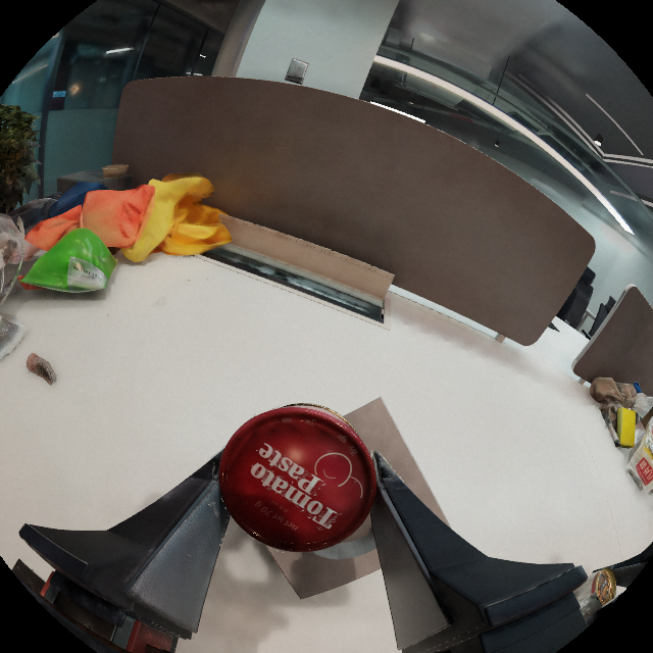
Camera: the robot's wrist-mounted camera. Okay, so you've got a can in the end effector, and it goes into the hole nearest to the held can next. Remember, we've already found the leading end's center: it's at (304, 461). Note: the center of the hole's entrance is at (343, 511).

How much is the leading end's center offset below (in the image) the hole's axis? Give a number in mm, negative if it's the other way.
-28.4
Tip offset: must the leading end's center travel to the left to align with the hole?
No
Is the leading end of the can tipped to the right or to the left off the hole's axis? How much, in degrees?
0 degrees
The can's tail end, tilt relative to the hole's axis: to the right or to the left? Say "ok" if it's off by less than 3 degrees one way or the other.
ok
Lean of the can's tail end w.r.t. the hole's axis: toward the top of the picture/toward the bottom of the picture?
Down
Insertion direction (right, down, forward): [0.00, 0.38, 0.93]
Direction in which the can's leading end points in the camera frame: [0.00, 0.27, 0.96]
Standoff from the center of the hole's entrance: 14.5 mm
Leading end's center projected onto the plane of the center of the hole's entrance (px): (306, 458)
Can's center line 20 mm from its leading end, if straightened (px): (300, 467)
